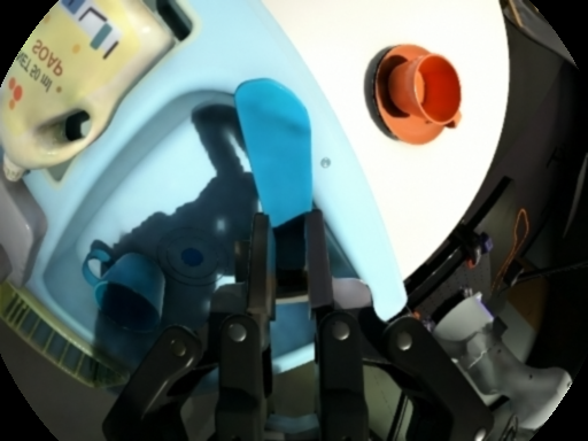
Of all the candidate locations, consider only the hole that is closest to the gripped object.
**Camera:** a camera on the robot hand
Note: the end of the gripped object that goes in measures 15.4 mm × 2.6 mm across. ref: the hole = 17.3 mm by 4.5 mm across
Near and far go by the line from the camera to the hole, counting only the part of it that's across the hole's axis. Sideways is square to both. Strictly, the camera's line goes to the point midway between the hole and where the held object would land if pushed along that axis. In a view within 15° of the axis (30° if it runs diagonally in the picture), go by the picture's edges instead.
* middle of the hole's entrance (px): (292, 281)
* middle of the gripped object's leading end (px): (292, 267)
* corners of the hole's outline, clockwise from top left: (277, 279), (306, 276), (307, 284), (277, 286)
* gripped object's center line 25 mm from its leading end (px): (289, 248)
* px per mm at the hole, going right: 1.7
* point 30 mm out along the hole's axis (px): (302, 262)
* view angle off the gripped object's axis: 22°
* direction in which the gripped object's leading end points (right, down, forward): [0.05, 0.56, 0.83]
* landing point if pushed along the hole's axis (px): (291, 269)
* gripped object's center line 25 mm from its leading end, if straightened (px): (300, 249)
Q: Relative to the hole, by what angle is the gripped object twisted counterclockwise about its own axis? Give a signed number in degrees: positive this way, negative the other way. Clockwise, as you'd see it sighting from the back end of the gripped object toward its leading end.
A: -5
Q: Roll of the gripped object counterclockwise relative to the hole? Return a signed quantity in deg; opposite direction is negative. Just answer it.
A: -5
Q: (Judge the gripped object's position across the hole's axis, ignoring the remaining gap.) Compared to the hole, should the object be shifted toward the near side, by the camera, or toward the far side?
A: Toward the near side, 7 mm.
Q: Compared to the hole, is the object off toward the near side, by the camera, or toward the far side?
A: Toward the far side, 7 mm.
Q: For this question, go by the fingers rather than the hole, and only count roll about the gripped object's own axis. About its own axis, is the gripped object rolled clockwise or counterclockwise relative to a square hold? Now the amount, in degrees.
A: 1° counterclockwise
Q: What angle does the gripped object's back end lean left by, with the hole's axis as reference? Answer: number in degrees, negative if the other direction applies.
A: 12
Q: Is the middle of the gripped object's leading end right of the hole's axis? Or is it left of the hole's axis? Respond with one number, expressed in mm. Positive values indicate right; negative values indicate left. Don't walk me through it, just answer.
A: -4
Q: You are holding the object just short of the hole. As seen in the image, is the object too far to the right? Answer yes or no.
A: No
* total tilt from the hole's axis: 13°
